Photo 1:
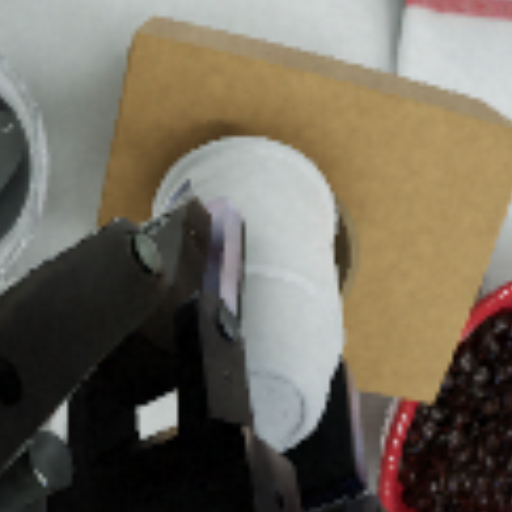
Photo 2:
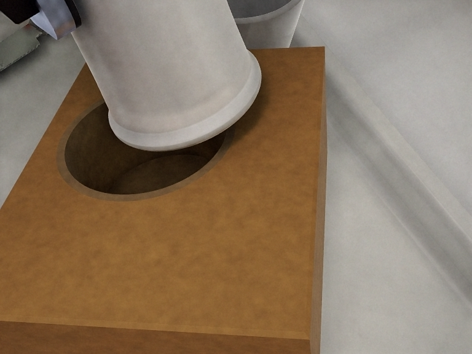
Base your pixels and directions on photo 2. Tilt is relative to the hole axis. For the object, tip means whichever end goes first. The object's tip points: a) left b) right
b
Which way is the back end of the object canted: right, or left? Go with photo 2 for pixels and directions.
It's canted left.
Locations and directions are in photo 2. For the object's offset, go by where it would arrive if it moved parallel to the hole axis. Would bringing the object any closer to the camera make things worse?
No
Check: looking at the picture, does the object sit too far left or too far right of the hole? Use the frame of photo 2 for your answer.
Too far right
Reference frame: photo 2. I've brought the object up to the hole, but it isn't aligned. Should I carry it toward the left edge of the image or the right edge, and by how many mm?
The left edge, 14 mm
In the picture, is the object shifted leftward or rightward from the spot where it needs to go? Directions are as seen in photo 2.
It's shifted rightward.
